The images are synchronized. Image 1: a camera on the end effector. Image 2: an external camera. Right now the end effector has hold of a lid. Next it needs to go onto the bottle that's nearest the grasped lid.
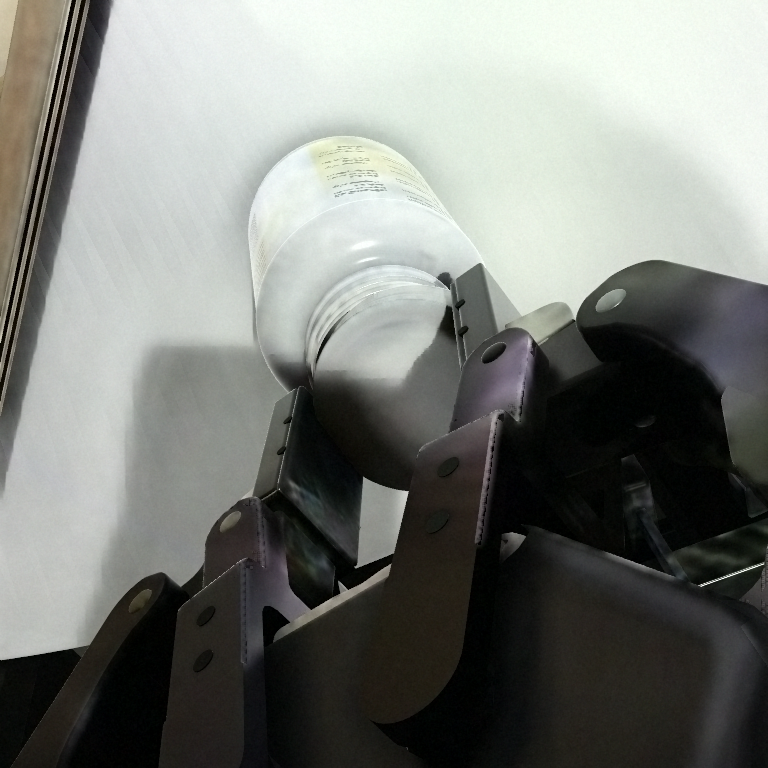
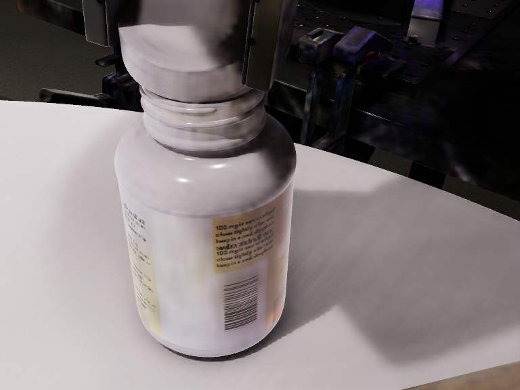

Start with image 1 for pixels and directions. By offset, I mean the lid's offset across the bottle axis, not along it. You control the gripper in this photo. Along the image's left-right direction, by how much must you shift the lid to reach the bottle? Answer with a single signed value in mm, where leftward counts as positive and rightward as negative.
+3 mm
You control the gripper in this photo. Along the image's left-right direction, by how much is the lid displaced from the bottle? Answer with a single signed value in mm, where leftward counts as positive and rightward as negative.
-3 mm
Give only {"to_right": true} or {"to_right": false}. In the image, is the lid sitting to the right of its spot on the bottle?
{"to_right": true}
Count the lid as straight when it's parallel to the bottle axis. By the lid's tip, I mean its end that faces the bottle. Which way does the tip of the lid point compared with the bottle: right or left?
Right
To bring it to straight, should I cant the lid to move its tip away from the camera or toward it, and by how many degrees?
Tip toward the camera, 16°
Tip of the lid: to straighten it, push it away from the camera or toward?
Toward
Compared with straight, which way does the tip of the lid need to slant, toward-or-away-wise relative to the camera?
Toward the camera
